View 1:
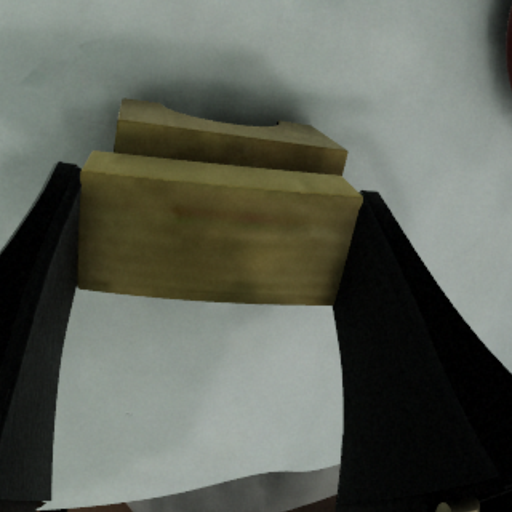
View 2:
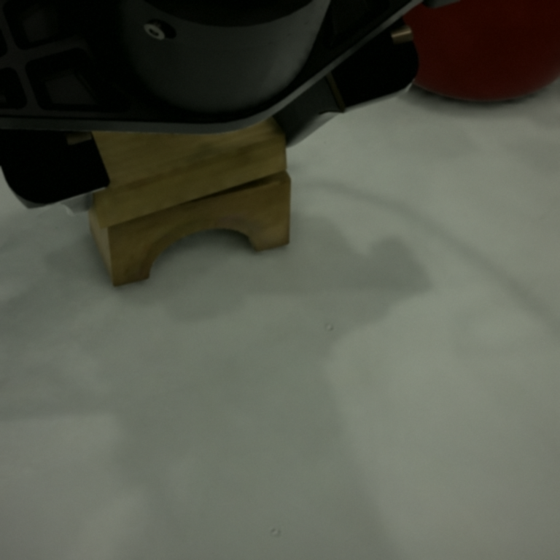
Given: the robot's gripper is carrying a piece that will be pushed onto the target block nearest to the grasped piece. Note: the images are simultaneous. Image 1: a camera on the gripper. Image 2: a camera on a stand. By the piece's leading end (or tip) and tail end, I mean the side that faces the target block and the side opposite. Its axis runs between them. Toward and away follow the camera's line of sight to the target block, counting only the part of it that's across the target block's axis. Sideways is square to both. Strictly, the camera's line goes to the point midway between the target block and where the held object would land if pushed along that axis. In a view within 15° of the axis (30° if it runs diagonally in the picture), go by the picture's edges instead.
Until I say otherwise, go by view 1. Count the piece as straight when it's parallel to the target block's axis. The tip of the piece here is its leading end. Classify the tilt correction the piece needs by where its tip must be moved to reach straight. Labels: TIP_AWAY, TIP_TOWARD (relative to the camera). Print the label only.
TIP_TOWARD
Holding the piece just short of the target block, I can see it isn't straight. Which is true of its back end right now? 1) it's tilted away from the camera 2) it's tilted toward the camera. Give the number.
2
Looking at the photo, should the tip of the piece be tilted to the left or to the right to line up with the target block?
To the left.
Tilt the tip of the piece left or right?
Left
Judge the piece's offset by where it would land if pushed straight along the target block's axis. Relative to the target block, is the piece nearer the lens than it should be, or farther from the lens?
Farther
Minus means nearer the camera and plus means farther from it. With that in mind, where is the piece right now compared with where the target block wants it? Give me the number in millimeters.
+3 mm
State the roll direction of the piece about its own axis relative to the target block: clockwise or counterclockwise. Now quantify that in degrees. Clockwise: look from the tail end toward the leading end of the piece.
3° counterclockwise
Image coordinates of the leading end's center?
[213, 219]
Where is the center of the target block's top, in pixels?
[229, 191]
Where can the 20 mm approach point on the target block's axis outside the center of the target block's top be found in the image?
[247, 227]
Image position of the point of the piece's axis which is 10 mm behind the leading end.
[217, 238]
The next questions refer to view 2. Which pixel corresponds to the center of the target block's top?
[186, 171]
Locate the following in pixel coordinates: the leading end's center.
[179, 171]
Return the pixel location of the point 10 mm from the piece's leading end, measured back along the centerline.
[175, 146]
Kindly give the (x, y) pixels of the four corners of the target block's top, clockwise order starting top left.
[81, 163], [260, 124], [292, 178], [106, 222]
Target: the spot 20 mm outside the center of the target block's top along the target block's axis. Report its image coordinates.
[184, 119]
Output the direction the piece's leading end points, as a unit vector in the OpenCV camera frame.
[0.05, 0.70, 0.71]
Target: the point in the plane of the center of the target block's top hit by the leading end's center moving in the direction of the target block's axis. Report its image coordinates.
[179, 184]
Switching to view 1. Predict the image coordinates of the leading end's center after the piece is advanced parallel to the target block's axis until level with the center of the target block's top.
[210, 210]
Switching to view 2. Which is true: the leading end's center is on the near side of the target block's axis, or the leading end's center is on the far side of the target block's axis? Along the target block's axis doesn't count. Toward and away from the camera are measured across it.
near side
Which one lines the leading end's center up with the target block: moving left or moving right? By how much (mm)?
2 mm right
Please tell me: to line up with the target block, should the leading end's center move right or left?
right
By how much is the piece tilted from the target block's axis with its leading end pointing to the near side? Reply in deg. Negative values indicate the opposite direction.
-1
